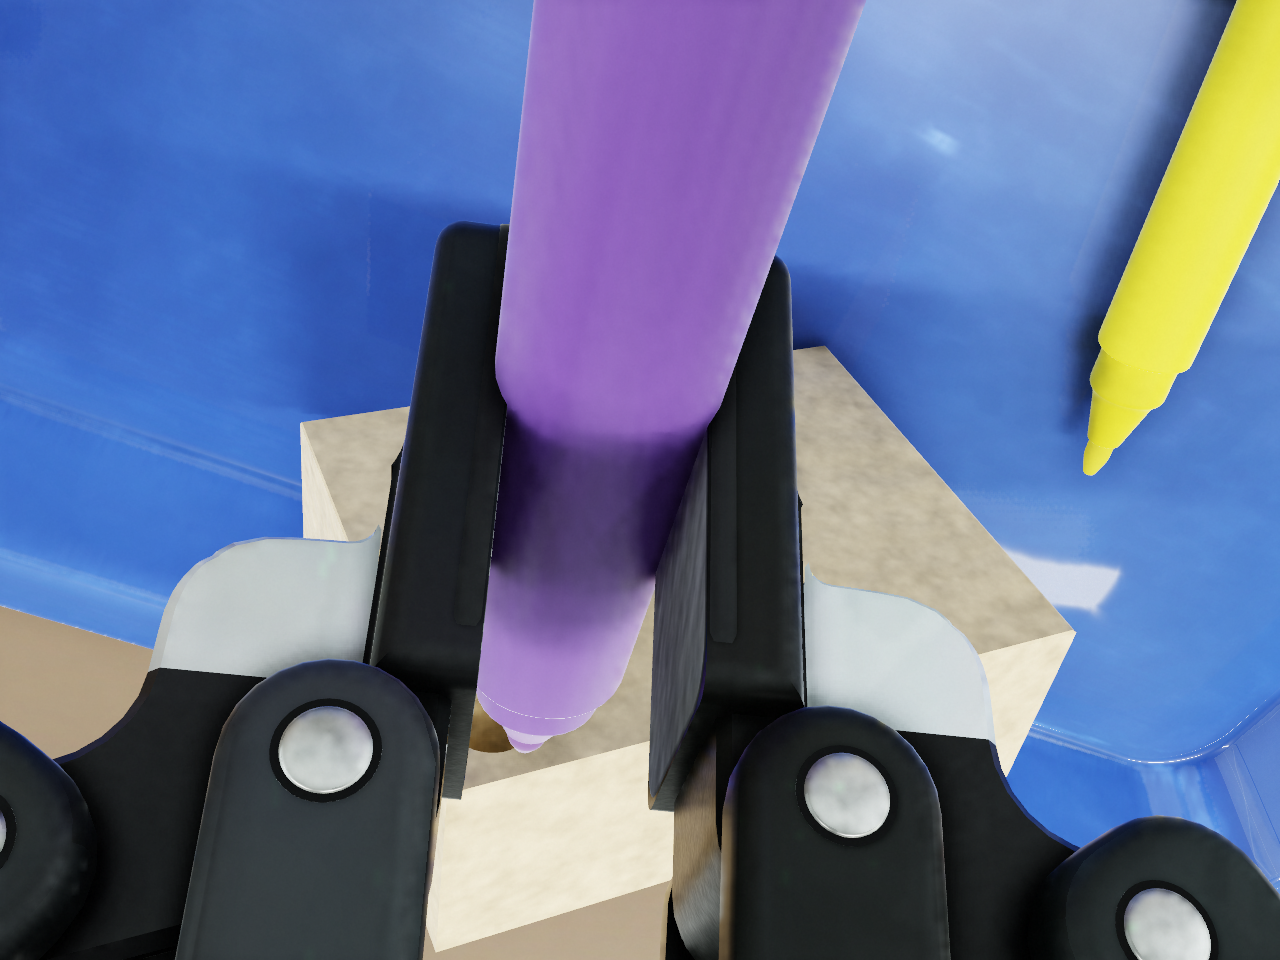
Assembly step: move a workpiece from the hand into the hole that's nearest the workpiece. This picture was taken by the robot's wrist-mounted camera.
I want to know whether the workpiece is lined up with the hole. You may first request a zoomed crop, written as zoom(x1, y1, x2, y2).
zoom(280, 390, 730, 840)
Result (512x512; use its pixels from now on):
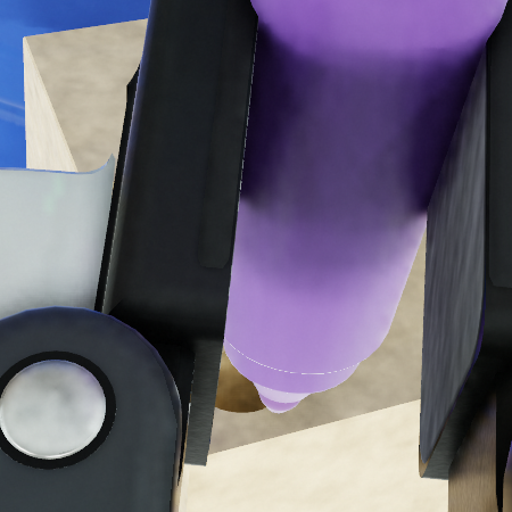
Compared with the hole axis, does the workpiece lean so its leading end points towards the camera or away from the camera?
away
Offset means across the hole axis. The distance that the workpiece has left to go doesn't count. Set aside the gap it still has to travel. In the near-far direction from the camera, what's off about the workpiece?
It's too near the camera.
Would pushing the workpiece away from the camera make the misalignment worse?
No
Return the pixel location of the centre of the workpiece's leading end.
(277, 405)
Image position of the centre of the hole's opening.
(239, 381)
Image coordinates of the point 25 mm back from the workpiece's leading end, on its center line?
(300, 303)
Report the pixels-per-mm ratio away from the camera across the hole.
7.4
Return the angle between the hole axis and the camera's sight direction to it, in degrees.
40
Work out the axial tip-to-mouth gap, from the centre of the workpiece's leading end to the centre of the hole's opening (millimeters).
4.6
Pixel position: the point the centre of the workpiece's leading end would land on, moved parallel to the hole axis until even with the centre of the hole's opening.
(273, 434)
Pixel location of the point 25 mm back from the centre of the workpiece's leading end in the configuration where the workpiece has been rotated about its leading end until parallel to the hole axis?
(299, 227)
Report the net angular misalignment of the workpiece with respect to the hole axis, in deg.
19
